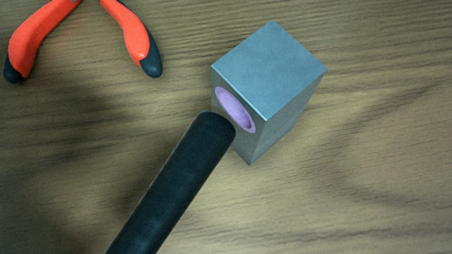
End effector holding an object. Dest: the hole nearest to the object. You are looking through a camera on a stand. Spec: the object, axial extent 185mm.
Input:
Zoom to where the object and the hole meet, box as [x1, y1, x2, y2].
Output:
[60, 44, 270, 254]
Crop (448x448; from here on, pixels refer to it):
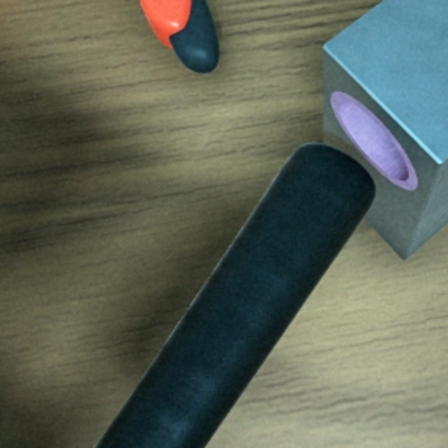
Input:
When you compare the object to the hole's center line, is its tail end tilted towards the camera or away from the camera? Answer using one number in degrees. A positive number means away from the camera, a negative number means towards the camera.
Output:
-11
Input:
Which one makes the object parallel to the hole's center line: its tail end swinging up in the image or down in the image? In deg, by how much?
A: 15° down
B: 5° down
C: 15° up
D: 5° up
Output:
C
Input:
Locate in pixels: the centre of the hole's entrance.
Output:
(372, 141)
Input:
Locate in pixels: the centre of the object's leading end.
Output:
(343, 163)
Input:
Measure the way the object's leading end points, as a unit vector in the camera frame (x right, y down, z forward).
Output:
[0.50, -0.75, 0.42]
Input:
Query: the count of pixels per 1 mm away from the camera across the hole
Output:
1.5
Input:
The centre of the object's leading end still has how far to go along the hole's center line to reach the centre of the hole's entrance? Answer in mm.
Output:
7.7 mm
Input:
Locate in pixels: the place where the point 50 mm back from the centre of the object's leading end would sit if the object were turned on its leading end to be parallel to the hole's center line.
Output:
(141, 325)
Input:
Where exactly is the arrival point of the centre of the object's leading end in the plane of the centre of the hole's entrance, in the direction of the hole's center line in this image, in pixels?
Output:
(371, 140)
